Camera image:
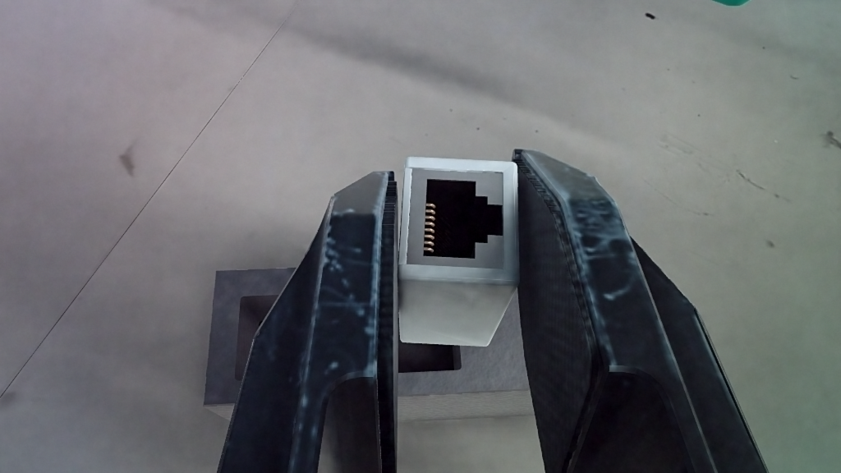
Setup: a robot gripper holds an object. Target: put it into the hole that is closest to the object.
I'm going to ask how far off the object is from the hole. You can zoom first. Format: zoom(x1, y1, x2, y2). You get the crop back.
zoom(260, 110, 590, 440)
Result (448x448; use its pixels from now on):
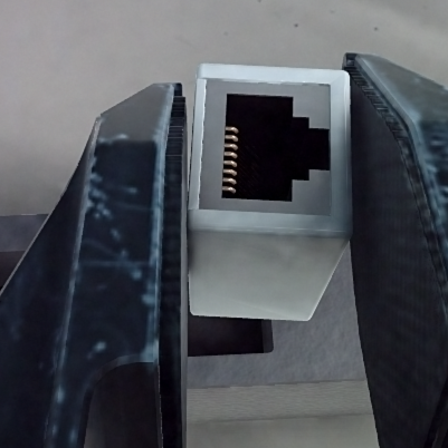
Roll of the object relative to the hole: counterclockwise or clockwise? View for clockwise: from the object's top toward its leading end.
clockwise
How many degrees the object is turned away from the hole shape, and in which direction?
5.7° clockwise
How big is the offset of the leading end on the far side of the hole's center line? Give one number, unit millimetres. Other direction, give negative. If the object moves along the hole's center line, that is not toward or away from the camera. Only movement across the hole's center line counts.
-3
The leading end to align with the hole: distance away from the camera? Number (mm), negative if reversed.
3
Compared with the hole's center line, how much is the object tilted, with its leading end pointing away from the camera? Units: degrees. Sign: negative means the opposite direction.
0.6
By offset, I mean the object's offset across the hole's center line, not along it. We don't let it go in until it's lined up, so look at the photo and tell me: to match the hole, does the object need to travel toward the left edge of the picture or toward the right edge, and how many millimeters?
Toward the left edge, 4 mm
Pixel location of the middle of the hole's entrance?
(219, 297)
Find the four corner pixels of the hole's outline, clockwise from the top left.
(167, 244), (264, 240), (274, 352), (170, 357)
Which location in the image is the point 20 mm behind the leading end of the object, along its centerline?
(262, 198)
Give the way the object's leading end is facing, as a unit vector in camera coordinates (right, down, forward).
[-0.02, 0.41, 0.91]
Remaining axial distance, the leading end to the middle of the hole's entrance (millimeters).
34 mm
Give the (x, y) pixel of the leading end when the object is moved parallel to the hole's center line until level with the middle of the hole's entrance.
(241, 314)
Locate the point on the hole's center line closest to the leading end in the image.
(224, 231)
